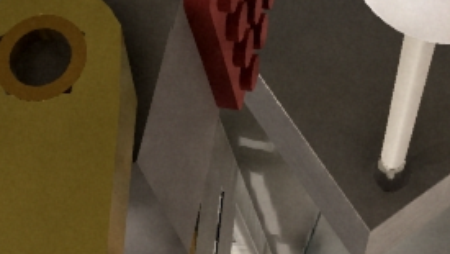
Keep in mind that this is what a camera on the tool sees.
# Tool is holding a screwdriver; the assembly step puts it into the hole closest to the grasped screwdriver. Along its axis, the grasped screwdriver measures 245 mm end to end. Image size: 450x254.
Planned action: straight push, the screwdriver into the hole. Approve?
Yes. It's lined up and straight, so guide it straight in.
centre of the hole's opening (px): (391, 172)
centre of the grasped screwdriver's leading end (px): (389, 171)
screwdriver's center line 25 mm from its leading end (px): (395, 143)
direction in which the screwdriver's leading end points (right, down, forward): [0.00, 0.44, 0.90]
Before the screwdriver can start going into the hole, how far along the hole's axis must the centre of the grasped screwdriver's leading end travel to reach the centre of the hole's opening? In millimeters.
Unclear when looking along the axis: roughly 0 to 17 mm. A side view would settle it.
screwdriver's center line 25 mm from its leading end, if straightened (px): (396, 143)
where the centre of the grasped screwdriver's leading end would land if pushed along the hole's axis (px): (389, 172)
